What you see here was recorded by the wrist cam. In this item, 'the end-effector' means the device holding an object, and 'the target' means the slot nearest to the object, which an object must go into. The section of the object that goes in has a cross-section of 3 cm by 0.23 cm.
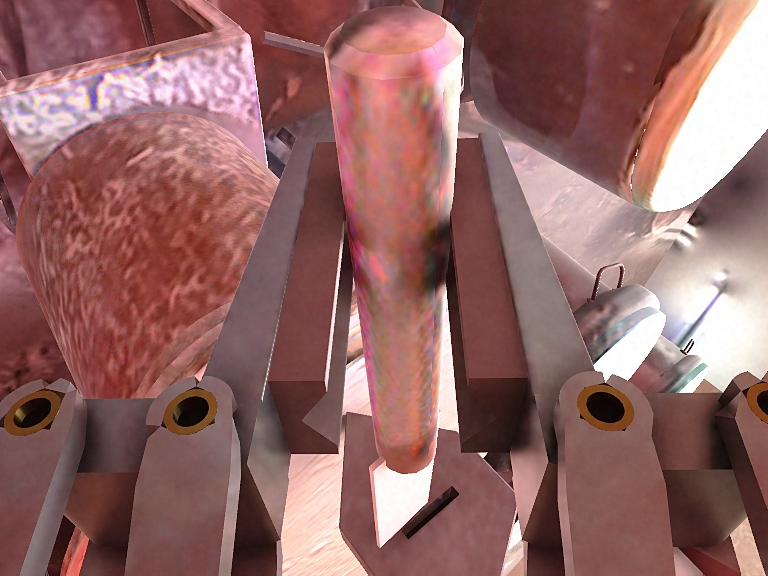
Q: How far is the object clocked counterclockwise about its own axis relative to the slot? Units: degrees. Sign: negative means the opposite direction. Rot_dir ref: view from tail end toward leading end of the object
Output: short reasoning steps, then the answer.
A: Across its leading end, its midline runs from (378, 546) to (426, 500)
Matched to the slot, that would run from (377, 544) to (427, 501)
So it's rolled about 3° counterclockwise
Final answer: +3
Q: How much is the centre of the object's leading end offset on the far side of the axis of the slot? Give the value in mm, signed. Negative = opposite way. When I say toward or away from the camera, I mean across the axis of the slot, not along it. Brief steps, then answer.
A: Leading end at (403, 522), slot at (430, 511)
Gap along the axis ≈ 13.5 mm
Pushed straight in, it lands at (403, 531)
Its miss has a component of 22.2 px toward the camera
Scale that way ≈ 2.17 px/mm
Offset = 22.2 / 2.17 = 10.2 mm
Final answer: -10.2
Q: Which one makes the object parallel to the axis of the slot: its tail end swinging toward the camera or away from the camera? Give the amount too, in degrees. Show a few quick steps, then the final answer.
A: If it were straight, the object would be seen about 17° from end-on
It's seen about 16° from end-on
Its tail end leans 17 - 16 = 1° toward the camera, so its leading end points away from the camera
Final answer: Away, 1°
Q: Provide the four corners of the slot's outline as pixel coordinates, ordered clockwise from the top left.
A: (400, 529), (452, 485), (459, 494), (408, 539)
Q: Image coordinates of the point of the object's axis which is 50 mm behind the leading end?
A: (402, 483)
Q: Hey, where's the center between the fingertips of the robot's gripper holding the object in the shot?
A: (398, 182)
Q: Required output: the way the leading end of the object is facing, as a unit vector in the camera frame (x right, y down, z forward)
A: [0.03, 0.63, 0.78]
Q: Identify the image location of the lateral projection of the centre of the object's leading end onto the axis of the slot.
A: (431, 502)
